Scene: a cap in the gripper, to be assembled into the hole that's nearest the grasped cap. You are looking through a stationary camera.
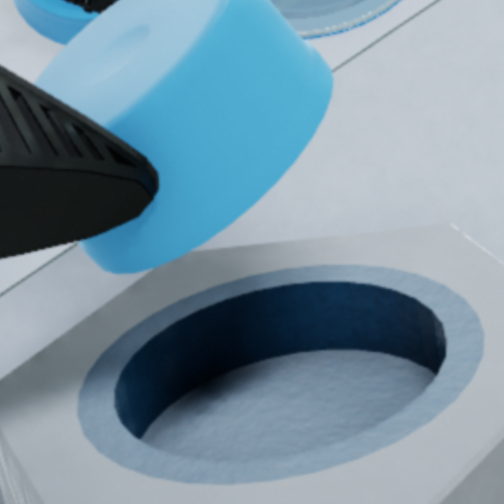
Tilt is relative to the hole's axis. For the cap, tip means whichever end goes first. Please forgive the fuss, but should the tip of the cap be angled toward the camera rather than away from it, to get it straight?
Yes
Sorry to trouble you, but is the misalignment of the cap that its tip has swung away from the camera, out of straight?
Yes
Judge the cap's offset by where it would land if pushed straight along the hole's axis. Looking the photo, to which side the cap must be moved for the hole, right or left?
Right
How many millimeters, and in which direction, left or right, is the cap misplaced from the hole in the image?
2.9 mm, left
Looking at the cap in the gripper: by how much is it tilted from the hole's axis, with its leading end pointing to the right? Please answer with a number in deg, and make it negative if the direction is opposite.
+27
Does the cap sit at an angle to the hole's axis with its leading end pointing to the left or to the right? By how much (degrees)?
right, 27°
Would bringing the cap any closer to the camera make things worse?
No
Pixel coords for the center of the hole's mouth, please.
[280, 364]
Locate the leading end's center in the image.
[209, 160]
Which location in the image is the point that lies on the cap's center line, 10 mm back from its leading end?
[152, 95]
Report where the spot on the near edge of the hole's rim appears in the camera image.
[300, 453]
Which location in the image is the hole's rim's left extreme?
[113, 401]
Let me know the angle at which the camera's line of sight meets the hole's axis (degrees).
60°
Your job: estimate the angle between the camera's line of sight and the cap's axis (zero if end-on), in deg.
68°
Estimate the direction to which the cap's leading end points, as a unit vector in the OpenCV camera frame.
[0.58, 0.69, 0.43]
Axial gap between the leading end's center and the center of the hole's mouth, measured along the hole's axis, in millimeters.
26.4 mm
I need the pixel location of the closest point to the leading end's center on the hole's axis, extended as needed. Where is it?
[236, 158]
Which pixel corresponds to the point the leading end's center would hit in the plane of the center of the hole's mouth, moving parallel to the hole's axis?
[254, 365]
